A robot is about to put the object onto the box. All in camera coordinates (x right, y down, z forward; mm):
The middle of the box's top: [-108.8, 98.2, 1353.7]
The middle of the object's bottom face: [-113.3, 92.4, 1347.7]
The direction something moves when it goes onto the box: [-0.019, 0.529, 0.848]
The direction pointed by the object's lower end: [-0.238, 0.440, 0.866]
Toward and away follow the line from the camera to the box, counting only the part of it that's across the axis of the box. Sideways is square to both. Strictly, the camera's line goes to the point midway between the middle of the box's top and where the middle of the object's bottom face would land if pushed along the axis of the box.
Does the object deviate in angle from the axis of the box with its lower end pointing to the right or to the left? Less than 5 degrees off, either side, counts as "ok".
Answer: left
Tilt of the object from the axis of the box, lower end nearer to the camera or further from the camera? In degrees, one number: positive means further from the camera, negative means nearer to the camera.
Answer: +7
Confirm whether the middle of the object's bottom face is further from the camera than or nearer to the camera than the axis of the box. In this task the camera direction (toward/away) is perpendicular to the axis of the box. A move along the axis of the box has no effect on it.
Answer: further
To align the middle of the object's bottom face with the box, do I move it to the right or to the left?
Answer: right
